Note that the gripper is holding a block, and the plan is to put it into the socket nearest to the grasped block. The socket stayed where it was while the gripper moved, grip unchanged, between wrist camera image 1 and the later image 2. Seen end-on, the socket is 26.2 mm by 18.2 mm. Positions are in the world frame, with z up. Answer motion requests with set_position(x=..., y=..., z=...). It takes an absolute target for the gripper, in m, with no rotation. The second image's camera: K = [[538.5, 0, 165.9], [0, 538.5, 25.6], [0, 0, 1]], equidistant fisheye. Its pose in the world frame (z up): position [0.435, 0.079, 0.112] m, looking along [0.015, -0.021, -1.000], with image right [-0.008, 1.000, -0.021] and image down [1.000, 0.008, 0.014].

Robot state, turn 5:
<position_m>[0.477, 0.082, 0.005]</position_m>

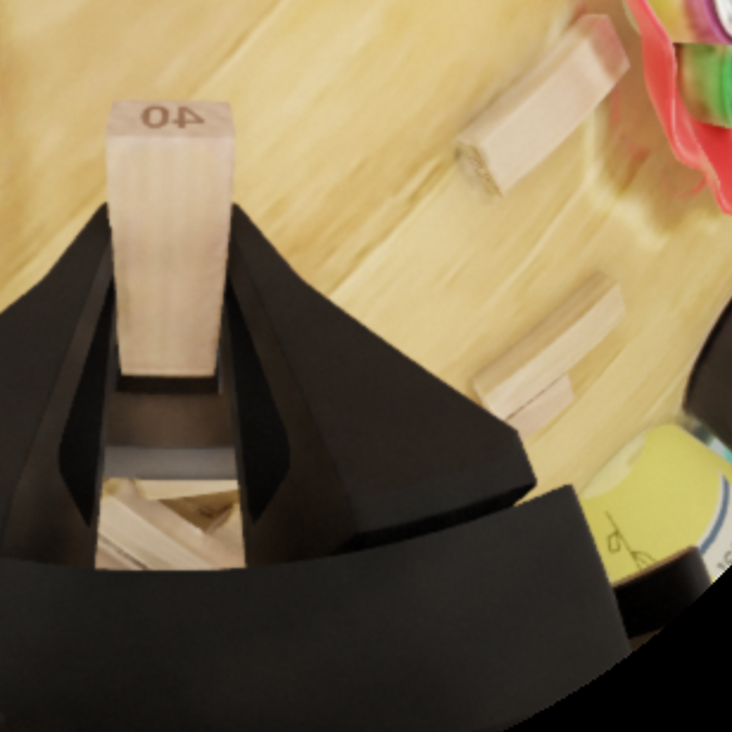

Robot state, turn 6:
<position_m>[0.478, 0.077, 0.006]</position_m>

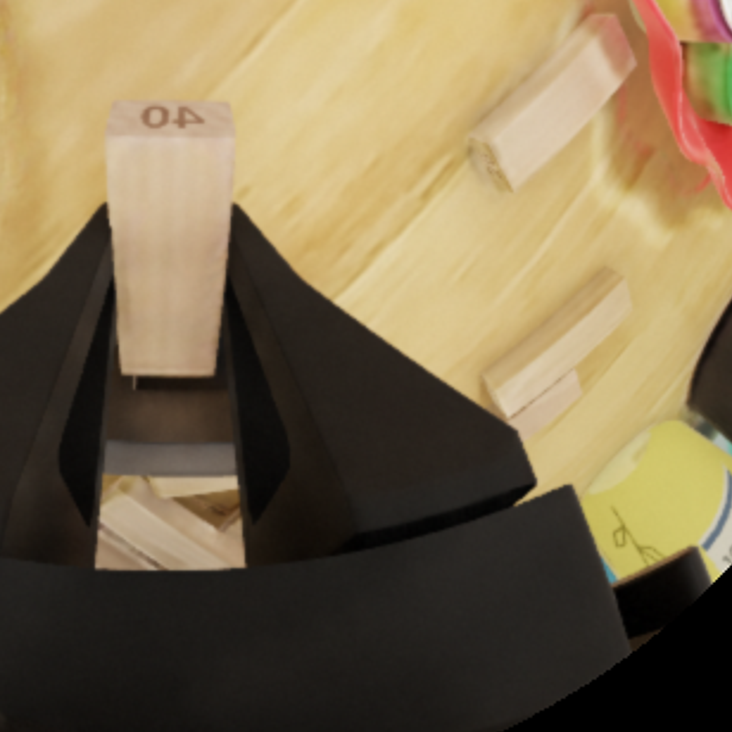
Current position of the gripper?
[0.478, 0.077, 0.006]

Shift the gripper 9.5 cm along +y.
set_position(x=0.478, y=0.172, z=0.006)

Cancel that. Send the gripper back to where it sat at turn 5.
set_position(x=0.477, y=0.082, z=0.005)
